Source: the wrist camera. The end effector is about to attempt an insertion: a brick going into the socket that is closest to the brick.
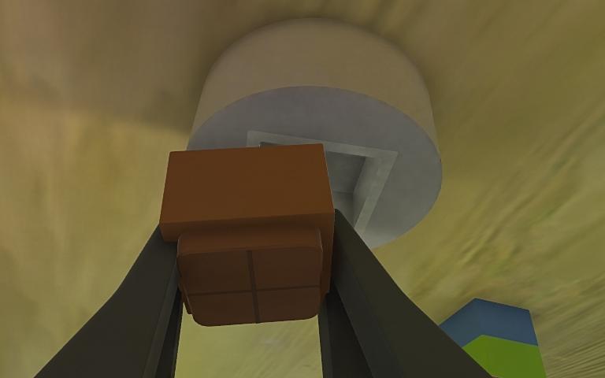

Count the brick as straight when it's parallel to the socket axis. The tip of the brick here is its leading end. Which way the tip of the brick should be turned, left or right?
It should be turned to the right.
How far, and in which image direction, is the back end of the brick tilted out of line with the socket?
7° to the right
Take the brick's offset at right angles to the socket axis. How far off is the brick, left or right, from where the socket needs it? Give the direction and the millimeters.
14.8 mm left
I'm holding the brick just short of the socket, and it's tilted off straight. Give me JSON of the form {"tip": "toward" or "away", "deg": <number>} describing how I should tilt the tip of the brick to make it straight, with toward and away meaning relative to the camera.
{"tip": "toward", "deg": 5}
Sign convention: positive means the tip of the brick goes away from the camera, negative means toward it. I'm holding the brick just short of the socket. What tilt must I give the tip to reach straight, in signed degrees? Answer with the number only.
-5
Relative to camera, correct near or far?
Far
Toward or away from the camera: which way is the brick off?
Toward the camera
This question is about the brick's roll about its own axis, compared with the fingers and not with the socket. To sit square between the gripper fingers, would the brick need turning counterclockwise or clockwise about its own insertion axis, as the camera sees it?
Clockwise
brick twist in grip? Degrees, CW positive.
-9°
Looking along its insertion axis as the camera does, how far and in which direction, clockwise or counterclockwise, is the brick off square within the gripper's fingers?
It's 9° counterclockwise off square in the fingers.
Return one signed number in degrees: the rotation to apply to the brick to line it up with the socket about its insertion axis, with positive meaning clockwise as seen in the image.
9
